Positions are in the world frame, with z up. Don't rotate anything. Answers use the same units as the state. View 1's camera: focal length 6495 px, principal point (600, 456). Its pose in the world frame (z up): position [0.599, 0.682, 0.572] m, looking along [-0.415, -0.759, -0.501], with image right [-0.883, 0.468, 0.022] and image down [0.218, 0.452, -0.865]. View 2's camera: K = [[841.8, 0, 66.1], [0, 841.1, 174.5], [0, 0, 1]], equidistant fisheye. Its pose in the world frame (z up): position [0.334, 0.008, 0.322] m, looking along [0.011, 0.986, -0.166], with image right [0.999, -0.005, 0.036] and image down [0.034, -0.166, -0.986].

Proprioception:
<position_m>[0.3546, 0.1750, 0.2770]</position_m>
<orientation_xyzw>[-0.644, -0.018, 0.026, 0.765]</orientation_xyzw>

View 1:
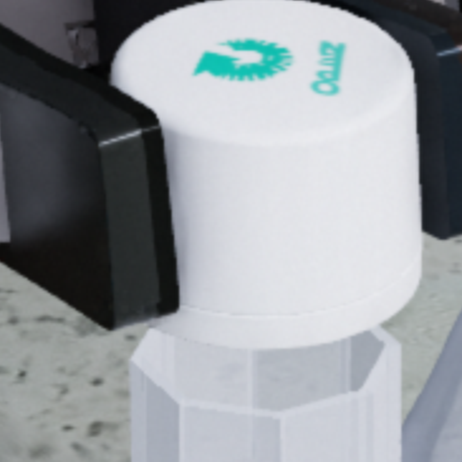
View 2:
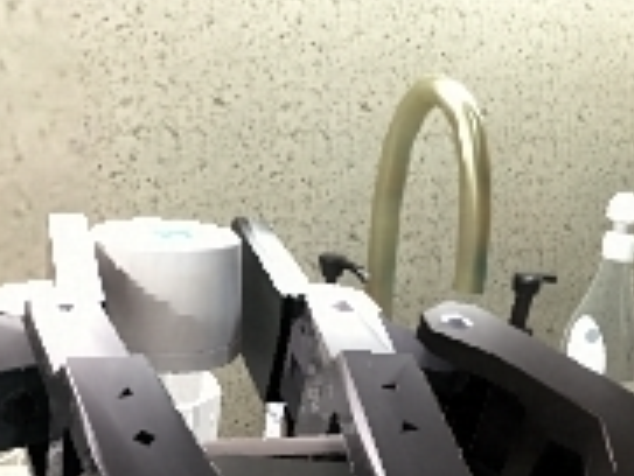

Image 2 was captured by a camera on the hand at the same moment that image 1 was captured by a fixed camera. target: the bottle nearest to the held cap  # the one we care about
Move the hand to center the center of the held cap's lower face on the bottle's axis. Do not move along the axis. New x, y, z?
[0.3548, 0.1769, 0.2770]

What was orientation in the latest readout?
[-0.644, -0.018, 0.026, 0.765]
